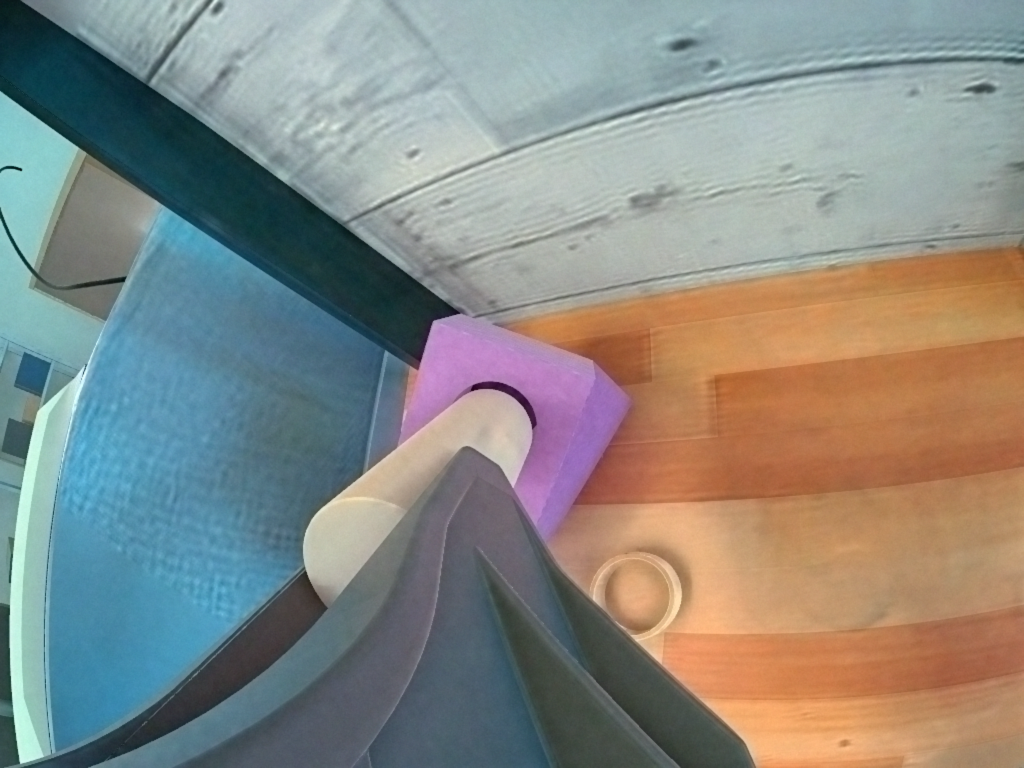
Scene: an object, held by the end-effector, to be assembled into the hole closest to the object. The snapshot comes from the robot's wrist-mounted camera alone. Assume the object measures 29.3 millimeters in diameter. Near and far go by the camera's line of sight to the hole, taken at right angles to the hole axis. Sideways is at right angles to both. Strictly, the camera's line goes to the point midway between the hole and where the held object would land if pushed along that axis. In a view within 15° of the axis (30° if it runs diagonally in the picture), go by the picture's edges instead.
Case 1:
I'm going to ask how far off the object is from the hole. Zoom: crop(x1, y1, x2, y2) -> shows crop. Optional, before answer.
crop(420, 300, 610, 490)
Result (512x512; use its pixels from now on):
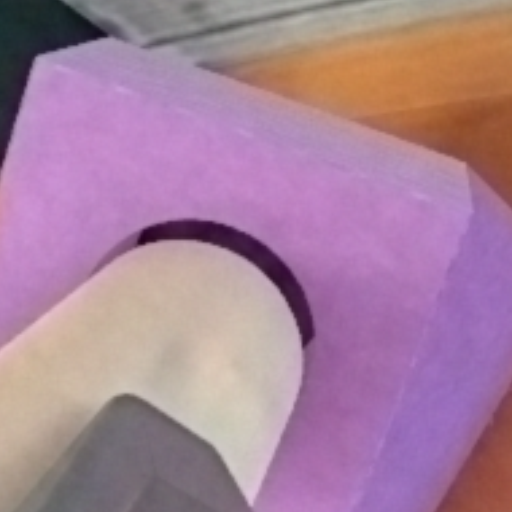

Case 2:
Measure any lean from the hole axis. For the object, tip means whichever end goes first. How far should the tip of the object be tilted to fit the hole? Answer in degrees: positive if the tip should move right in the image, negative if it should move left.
-2°

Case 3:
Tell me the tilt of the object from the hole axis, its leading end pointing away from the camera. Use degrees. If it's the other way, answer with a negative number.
1

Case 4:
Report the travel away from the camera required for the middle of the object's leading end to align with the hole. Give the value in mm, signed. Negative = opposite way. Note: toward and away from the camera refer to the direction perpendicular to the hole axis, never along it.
-2

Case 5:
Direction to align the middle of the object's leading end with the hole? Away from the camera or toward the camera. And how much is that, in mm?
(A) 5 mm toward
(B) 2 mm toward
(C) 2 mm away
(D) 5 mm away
B

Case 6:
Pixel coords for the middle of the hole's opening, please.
(193, 338)

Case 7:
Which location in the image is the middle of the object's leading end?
(185, 355)

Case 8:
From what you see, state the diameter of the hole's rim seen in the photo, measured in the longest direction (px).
243 px

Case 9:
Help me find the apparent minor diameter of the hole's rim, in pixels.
227 px

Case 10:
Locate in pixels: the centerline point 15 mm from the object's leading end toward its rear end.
(158, 391)

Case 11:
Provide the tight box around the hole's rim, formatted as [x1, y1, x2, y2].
[75, 220, 314, 451]

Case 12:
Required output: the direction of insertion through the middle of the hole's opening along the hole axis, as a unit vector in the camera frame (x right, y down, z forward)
[0.14, -0.20, 0.97]

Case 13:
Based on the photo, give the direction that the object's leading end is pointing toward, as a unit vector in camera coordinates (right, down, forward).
[0.16, -0.18, 0.97]

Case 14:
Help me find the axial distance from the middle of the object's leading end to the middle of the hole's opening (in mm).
2 mm

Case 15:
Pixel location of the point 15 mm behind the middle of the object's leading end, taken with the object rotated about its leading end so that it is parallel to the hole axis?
(161, 394)

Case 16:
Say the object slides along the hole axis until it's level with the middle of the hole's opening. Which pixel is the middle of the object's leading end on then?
(188, 350)
